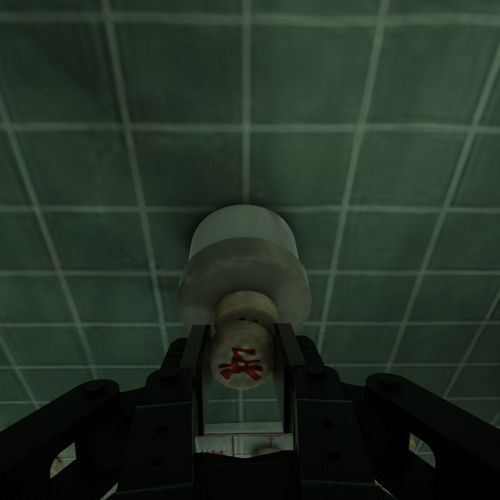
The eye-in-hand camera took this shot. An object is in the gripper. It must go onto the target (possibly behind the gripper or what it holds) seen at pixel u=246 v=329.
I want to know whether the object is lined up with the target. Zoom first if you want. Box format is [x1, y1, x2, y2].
[180, 280, 320, 420]
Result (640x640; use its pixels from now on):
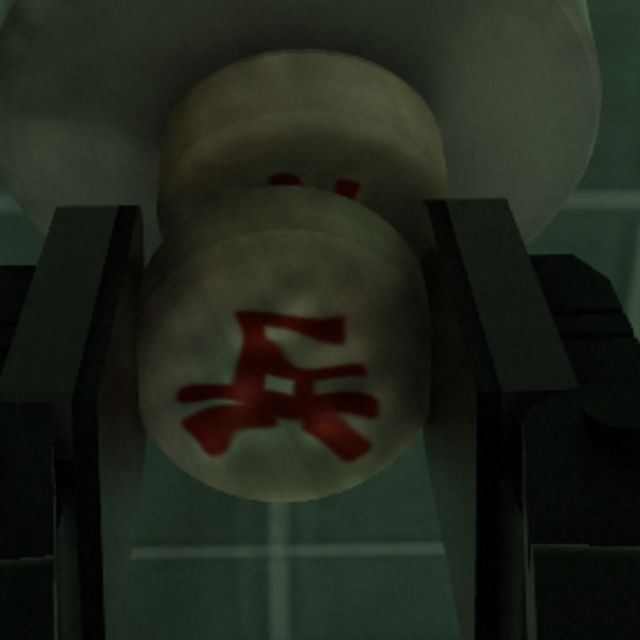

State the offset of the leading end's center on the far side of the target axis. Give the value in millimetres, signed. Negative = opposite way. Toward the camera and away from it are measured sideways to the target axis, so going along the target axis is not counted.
4.5

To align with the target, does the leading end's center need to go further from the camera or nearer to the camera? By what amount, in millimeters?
Nearer, 4.5 mm

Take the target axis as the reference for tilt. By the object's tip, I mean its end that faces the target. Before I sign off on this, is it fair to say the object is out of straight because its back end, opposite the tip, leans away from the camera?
No

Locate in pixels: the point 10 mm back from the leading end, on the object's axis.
(284, 378)

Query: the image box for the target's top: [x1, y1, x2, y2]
[156, 125, 445, 321]

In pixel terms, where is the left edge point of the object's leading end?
(134, 314)

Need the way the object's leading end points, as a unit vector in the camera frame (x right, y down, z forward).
[-0.03, -0.31, 0.95]

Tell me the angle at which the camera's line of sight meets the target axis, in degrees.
48 degrees

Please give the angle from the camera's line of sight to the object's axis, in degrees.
32 degrees

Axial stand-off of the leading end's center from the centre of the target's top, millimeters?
5.2 mm

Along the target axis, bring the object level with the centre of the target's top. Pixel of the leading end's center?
(282, 263)
